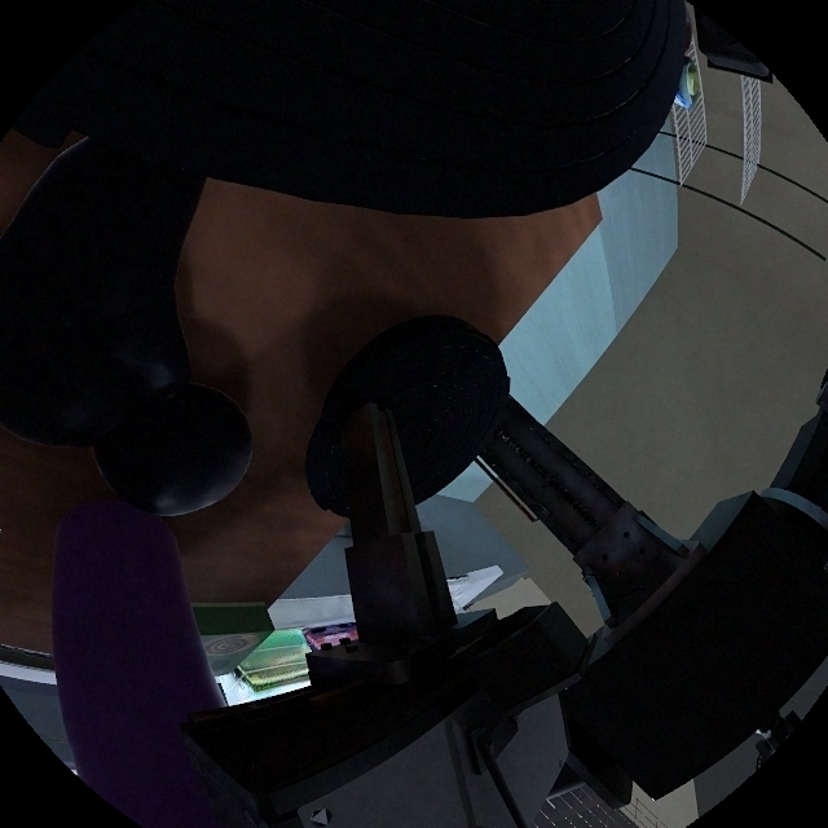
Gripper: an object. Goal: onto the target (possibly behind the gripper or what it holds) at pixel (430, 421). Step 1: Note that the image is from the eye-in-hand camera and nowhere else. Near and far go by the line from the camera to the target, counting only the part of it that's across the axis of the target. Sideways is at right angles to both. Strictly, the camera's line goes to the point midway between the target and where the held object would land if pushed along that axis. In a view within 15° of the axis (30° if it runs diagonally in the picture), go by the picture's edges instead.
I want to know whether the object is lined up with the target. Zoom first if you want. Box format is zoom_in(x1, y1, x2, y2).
zoom_in(130, 110, 570, 550)
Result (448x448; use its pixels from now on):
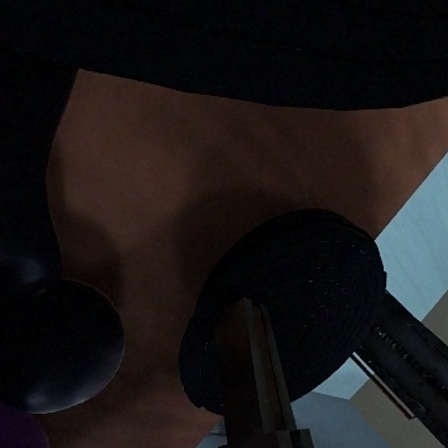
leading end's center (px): [293, 334]
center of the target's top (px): [305, 317]
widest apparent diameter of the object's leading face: 236 px
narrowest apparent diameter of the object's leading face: 141 px
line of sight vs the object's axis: 56.6°
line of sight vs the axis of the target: 55.1°
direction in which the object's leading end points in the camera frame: [-0.53, -0.60, 0.60]
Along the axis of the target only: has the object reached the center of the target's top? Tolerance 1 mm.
no
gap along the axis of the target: 18.0 mm
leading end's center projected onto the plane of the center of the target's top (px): [274, 312]
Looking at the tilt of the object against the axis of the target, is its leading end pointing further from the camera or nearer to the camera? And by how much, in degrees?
nearer, 0.8°
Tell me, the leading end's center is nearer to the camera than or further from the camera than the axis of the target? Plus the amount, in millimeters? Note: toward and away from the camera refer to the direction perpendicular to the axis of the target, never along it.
nearer, 22.5 mm
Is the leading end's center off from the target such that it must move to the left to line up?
no
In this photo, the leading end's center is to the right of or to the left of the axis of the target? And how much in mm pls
left, 11.1 mm
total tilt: 0.8°
